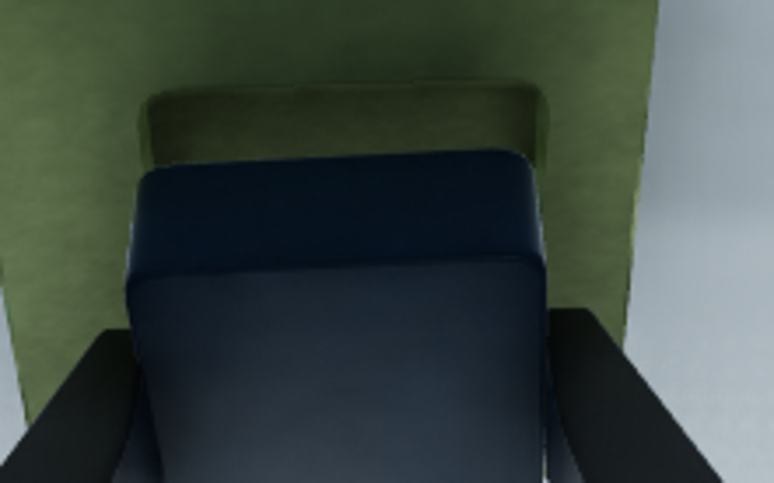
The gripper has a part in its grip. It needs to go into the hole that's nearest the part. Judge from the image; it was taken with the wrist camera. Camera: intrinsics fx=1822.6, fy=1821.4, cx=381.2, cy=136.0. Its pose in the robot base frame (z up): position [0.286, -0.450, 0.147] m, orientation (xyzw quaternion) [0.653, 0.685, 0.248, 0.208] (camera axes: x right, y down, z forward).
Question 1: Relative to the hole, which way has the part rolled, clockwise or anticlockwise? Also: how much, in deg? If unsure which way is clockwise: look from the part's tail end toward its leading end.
anticlockwise, 2°

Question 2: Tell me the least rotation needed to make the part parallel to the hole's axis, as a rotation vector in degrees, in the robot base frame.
[-1, -4, 0]

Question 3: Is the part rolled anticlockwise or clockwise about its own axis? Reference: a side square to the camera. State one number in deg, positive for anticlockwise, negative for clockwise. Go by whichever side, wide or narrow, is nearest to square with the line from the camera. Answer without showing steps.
3

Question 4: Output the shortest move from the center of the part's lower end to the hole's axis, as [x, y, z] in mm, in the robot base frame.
[-0.4, 0.3, 0.0]

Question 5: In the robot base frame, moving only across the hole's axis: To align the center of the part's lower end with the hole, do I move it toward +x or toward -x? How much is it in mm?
-x, 0.4 mm

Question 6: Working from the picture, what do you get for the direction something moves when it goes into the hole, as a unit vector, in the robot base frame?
[0.00, 0.00, -1.00]

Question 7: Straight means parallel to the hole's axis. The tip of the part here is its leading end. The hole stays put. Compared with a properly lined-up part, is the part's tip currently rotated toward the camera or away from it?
The tip is rotated 4° toward the camera.

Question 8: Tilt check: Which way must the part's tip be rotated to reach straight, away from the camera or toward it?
The tip must be rotated 4° away from the camera.
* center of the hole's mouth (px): (347, 242)
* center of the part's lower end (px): (344, 292)
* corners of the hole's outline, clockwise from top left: (133, 90), (551, 78), (533, 374), (167, 386)
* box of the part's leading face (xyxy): [130, 141, 535, 423]
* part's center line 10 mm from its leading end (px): (345, 383)
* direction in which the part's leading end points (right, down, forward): [-0.02, -0.66, 0.75]

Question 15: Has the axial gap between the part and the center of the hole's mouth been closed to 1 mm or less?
no
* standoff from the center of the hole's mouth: 6.1 mm
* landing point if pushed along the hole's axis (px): (343, 245)
